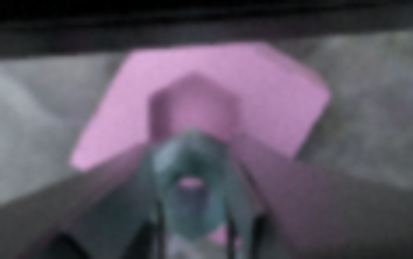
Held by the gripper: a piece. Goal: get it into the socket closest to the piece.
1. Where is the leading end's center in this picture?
(191, 167)
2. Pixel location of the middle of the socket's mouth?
(193, 122)
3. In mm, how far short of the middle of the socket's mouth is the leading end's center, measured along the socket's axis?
15 mm
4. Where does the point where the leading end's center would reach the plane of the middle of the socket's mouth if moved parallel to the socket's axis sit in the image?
(192, 136)
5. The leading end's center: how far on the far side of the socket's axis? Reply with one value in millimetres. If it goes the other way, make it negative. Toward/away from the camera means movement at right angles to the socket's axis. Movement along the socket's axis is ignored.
3
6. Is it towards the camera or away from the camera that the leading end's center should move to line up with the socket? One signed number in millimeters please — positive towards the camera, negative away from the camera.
3
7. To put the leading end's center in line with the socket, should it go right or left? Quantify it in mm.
0 mm
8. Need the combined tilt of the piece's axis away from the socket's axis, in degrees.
3
